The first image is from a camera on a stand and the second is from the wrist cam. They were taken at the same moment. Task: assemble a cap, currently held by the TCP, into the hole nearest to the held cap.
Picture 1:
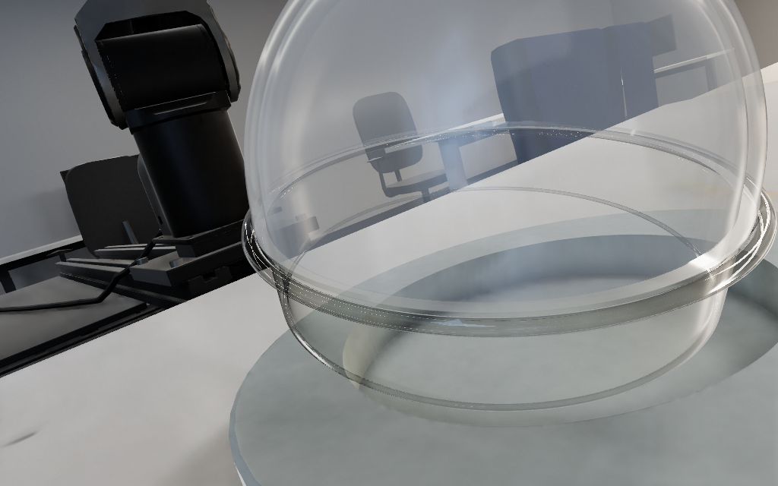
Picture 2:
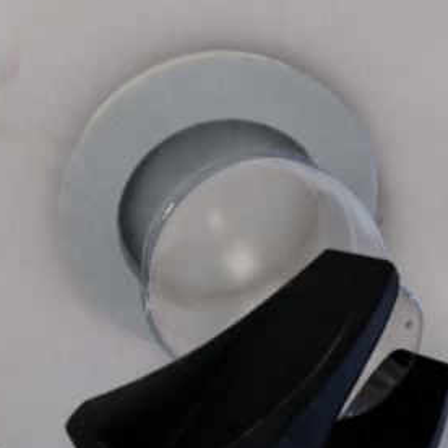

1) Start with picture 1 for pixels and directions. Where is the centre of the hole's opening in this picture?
(535, 299)

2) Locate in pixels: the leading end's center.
(482, 260)

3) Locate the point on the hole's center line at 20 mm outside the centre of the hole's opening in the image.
(515, 210)

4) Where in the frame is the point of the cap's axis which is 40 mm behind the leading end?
(477, 47)

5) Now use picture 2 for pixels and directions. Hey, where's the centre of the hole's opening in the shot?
(225, 225)

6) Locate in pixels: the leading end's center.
(244, 260)

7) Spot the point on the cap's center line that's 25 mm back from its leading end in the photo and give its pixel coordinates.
(275, 284)

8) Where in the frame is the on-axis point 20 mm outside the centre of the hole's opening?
(234, 250)

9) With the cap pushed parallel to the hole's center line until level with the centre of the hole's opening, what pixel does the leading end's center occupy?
(237, 244)

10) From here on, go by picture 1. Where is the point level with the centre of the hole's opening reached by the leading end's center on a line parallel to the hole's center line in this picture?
(496, 318)

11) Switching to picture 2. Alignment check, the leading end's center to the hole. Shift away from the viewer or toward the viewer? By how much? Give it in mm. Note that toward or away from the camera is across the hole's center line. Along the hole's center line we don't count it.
Toward, 10.2 mm

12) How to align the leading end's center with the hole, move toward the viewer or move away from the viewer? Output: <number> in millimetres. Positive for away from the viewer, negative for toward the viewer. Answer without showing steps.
-10.2

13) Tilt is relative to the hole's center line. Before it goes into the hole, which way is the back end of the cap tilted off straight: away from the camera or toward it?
The back end is tilted 5.4° toward the camera.

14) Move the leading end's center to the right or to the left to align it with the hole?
Left

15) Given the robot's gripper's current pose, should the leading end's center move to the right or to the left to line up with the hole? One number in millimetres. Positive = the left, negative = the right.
1.9

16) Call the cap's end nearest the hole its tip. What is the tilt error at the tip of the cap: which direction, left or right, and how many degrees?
Left, 16.0°

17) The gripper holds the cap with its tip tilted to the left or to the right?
The tip is tilted to the left.
